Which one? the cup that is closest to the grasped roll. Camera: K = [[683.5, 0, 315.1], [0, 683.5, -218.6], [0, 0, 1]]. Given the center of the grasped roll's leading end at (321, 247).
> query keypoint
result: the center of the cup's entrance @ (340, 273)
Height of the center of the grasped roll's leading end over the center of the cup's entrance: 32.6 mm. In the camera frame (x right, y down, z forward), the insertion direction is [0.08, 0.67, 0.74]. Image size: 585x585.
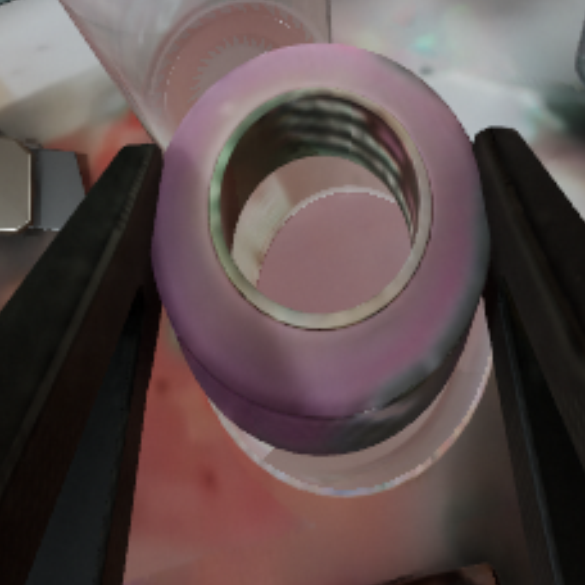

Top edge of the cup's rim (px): (337, 111)
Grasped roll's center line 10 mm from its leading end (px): (320, 216)
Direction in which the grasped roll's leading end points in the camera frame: [0.02, 0.81, 0.59]
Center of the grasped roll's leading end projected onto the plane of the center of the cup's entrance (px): (335, 277)
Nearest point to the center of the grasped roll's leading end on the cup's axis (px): (328, 243)

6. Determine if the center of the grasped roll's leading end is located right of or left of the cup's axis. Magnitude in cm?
0.1 cm left

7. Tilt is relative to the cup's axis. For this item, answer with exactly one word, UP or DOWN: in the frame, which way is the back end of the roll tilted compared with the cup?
UP

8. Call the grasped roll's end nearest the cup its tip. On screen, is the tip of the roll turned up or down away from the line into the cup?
down

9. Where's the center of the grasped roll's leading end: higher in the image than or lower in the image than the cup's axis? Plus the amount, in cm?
0.1 cm lower
